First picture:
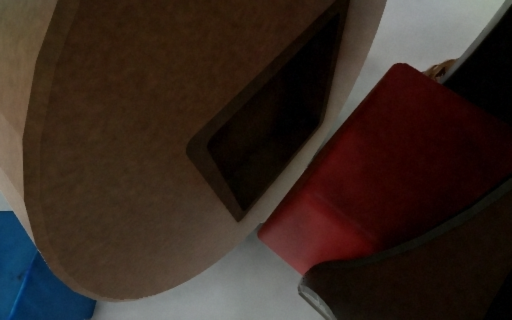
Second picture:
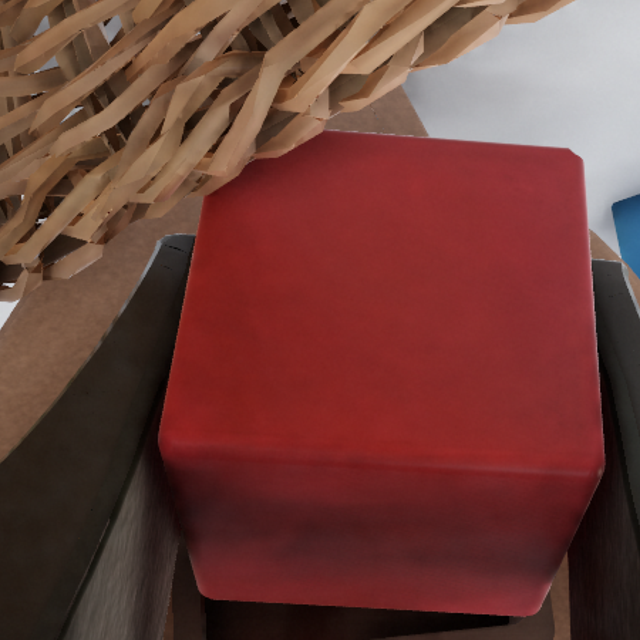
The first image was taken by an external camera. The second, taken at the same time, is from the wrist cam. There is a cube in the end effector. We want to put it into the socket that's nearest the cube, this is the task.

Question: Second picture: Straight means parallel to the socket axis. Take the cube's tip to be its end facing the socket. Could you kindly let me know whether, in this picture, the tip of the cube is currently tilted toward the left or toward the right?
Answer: The tip is tilted toward the right.
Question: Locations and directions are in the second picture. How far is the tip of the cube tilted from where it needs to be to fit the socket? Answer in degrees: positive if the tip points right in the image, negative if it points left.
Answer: +2°
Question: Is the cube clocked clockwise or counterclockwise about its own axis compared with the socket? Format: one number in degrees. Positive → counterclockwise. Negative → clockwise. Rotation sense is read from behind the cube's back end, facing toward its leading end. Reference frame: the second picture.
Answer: -9
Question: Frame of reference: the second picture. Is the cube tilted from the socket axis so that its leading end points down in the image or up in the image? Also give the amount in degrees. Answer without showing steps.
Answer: 13° down
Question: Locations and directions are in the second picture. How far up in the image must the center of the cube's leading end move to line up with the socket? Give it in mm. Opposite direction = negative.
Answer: 0.2
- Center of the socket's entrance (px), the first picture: [283, 130]
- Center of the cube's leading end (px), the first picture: [316, 158]
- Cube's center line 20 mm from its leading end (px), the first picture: [371, 200]
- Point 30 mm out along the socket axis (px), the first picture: [366, 181]
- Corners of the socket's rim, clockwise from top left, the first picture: [204, 143], [341, 8], [319, 124], [243, 212]
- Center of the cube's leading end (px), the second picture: [379, 458]
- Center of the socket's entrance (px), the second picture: [355, 477]
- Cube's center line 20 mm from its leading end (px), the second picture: [385, 394]
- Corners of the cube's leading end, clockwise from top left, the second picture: [240, 318], [530, 338], [538, 621], [198, 602]
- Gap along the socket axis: 14.8 mm
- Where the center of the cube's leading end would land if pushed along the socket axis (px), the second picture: [371, 479]
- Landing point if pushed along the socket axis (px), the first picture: [278, 135]
